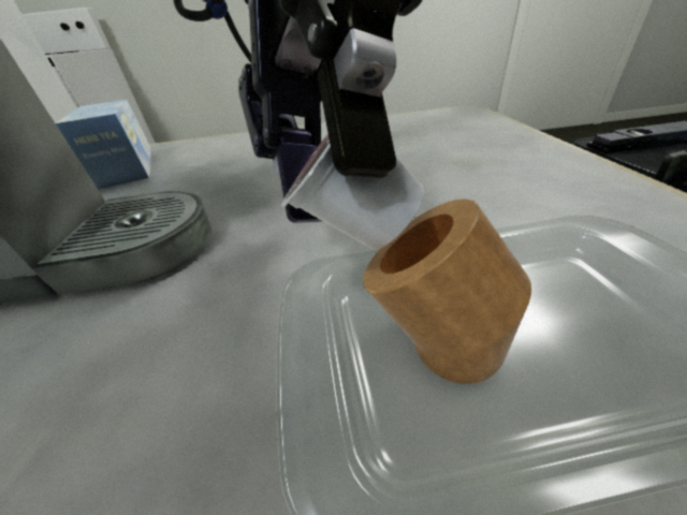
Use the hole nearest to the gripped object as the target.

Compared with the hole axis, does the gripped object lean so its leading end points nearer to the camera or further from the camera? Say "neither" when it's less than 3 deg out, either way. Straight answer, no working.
further
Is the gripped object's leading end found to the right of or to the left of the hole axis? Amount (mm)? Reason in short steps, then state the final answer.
Leading end at (394,216), hole at (414,243)
Gap along the axis ≈ 17.1 mm
Pushed straight in, it lands at (416,243)
Its miss has a component of 1.1 px to the right
Scale that way ≈ 2.16 px/mm
Offset = 1.1 / 2.16 = 0.5 mm
Answer: right, 0.5 mm
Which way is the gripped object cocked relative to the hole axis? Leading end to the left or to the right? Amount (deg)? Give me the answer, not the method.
right, 11 deg
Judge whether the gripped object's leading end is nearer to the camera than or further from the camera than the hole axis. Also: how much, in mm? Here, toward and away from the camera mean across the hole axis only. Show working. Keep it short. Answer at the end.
Leading end at (394,216), hole at (414,243)
Gap along the axis ≈ 17.1 mm
Pushed straight in, it lands at (416,243)
Its miss has a component of 1.6 px nearer to the camera
Scale that way ≈ 0.77 px/mm
Offset = 1.6 / 0.77 = 2.1 mm
Answer: nearer, 2.1 mm
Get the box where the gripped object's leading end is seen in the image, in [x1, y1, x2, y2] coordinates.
[367, 183, 424, 249]
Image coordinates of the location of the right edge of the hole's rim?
(450,215)
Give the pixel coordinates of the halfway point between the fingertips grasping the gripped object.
(334,205)
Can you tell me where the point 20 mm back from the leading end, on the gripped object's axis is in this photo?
(360,189)
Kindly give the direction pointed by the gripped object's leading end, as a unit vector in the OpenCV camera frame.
[0.78, 0.53, 0.32]
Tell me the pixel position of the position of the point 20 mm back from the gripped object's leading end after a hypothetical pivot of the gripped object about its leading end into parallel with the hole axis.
(366,182)
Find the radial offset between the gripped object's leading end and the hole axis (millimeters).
2.2 mm
